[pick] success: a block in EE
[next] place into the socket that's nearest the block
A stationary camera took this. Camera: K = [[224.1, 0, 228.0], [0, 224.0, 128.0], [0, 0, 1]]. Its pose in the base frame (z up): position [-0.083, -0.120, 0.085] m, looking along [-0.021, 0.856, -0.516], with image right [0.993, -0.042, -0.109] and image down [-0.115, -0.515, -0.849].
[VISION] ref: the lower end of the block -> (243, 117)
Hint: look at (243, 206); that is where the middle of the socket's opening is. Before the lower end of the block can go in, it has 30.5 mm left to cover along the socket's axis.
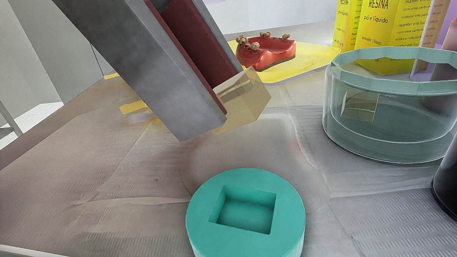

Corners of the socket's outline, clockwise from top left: (223, 185), (276, 193), (269, 234), (207, 221)
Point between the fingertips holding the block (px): (216, 112)
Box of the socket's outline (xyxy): [207, 185, 276, 234]
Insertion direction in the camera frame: [0.11, 0.85, 0.52]
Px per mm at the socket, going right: 2.6
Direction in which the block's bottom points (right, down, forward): [0.56, 0.78, 0.28]
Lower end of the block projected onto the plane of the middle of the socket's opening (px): (248, 176)

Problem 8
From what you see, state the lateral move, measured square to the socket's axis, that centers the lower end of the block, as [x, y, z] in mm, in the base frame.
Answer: [-3.7, -16.1, 0.0]

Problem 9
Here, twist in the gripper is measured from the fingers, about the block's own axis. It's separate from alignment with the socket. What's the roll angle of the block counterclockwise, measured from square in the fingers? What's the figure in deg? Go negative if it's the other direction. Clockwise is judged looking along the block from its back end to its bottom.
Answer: -1

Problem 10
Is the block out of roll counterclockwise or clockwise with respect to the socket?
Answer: Clockwise

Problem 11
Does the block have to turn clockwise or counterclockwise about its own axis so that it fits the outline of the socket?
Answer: Counterclockwise

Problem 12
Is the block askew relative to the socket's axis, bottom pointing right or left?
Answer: Right

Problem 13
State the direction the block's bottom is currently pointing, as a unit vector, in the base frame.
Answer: [0.46, -0.19, -0.87]

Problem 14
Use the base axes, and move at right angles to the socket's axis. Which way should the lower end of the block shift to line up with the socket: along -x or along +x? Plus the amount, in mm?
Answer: -x, 3.7 mm

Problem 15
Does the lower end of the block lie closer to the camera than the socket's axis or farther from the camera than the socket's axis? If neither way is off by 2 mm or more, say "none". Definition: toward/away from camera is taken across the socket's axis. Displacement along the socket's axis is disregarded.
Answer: Farther

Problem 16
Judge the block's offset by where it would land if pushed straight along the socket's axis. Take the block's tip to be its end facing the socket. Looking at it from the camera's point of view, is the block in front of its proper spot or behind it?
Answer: behind

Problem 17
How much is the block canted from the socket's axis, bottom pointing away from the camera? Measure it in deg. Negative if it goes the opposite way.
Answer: -11

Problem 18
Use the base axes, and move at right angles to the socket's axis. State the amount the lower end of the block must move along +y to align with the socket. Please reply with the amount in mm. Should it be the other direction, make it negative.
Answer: -16.1
